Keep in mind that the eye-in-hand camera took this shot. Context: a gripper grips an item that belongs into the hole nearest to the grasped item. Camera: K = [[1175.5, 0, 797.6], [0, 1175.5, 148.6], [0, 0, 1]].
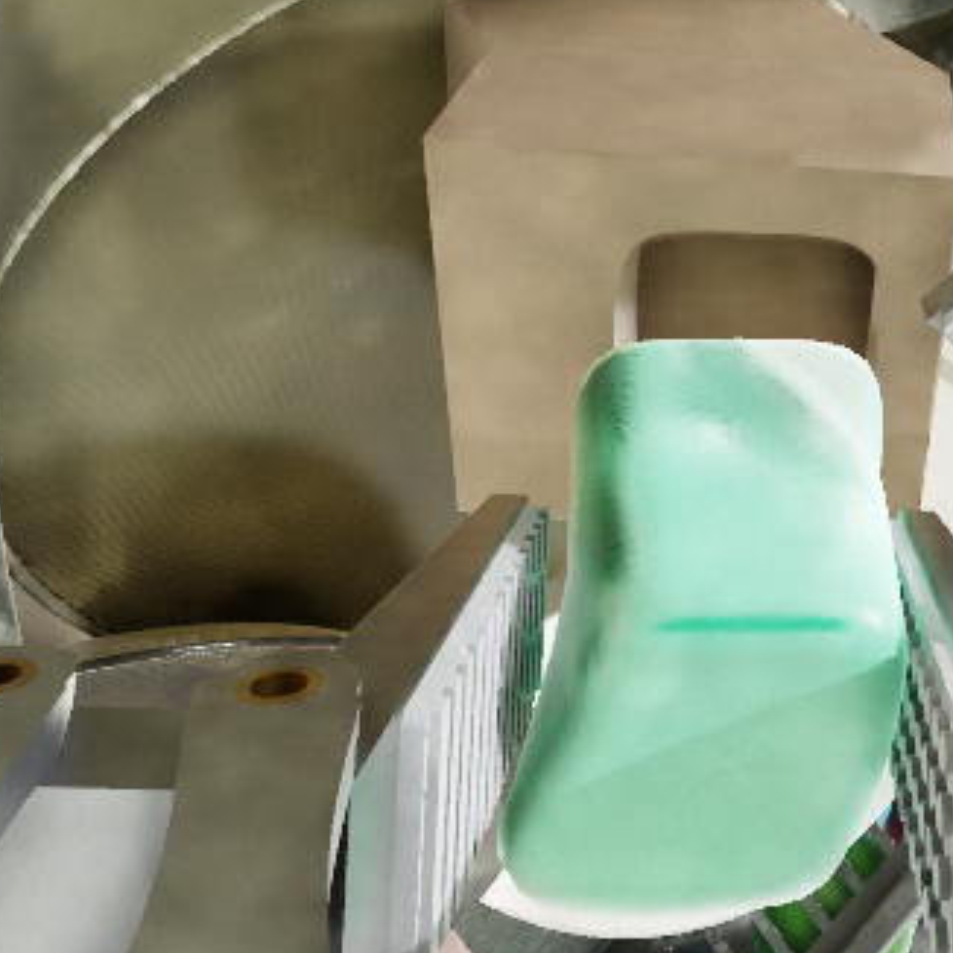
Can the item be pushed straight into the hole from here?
No. Swing the item's tail end 3° left and 4° away from the camera, pivoting on its leading end. Move the item 2 mm away from the camera. Then slide it straight in.
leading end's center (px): [723, 487]
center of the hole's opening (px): [742, 362]
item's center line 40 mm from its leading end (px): [705, 747]
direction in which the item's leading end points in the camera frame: [-0.01, -0.39, 0.92]
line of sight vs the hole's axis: 37°
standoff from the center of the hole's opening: 29 mm
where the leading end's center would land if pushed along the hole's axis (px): [742, 354]
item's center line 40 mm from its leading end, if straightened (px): [682, 764]
